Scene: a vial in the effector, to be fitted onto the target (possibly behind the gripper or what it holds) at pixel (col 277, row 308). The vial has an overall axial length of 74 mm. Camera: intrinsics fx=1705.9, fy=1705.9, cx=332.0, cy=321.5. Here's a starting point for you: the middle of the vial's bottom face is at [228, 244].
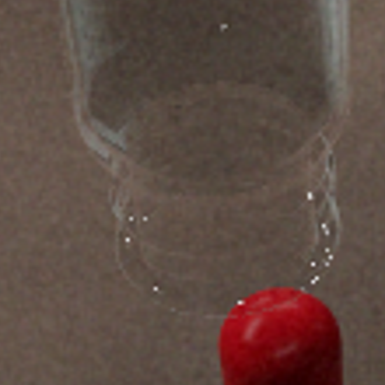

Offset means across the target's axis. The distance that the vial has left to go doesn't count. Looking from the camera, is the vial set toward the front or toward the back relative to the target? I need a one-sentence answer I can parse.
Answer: It is set toward the back.
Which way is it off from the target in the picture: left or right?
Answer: Left
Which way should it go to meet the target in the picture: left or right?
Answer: Right
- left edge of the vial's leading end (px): [116, 254]
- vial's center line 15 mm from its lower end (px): [216, 128]
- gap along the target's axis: 1.3 mm
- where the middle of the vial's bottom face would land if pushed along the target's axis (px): [229, 253]
